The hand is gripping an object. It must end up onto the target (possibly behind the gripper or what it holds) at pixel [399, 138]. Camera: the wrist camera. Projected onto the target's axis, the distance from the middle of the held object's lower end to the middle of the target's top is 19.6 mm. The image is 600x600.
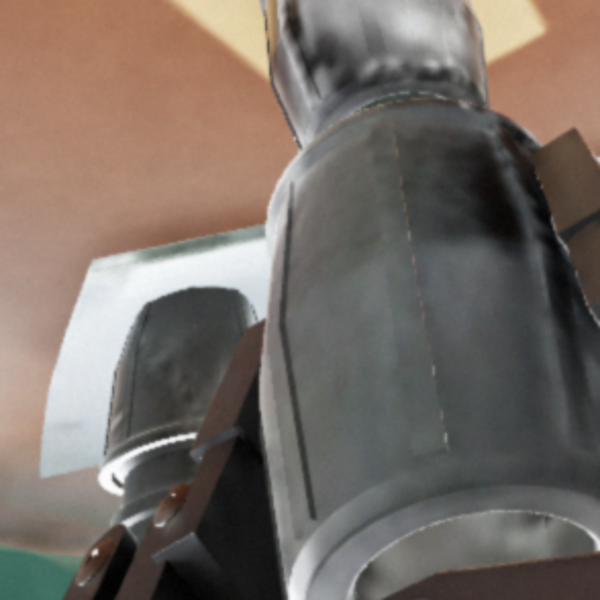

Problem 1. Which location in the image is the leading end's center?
(418, 225)

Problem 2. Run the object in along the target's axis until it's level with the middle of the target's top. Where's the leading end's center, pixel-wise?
(392, 125)

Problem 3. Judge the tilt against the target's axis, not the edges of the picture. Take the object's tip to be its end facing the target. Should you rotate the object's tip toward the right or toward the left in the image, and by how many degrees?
Toward the left, 3.6°

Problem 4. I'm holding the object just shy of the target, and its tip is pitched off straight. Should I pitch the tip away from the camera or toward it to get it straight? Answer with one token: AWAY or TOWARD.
TOWARD

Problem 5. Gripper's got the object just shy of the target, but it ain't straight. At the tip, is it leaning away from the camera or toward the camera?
Away

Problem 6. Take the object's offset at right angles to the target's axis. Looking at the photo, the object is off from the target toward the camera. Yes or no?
Yes
